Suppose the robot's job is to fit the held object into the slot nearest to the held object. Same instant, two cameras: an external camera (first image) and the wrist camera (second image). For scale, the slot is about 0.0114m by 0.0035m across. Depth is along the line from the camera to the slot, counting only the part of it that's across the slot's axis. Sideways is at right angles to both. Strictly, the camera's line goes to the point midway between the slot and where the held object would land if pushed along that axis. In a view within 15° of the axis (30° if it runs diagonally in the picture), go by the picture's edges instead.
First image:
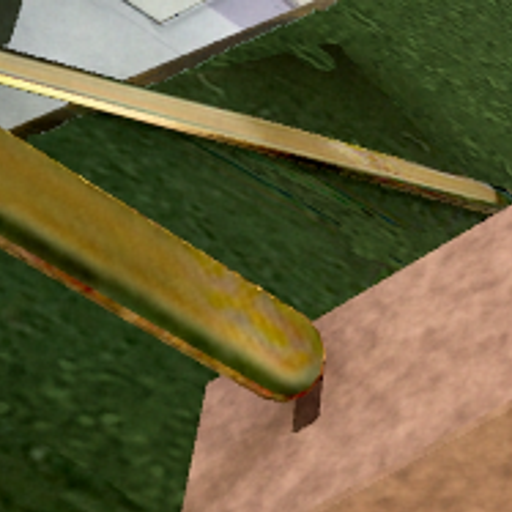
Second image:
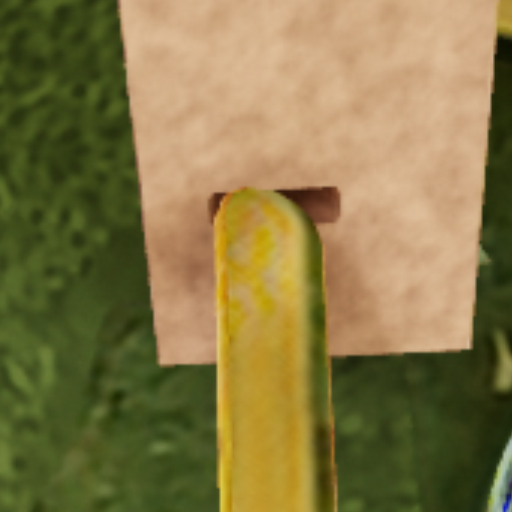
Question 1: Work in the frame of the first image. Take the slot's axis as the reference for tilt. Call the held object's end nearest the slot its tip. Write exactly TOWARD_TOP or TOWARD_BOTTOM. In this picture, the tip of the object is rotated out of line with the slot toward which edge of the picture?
TOWARD_TOP
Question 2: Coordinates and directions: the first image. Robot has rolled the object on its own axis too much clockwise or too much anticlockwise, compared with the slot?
clockwise
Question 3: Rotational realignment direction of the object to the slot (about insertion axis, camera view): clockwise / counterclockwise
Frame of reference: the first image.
counterclockwise
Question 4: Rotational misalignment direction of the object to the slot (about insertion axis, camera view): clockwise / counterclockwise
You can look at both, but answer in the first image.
clockwise
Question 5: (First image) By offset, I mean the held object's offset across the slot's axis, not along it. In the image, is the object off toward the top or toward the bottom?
Top
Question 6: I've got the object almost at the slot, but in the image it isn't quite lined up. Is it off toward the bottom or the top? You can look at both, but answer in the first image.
top
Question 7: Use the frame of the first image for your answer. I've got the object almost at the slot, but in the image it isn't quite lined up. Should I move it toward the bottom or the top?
bottom
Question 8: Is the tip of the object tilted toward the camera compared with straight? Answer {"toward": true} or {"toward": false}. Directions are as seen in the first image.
{"toward": true}
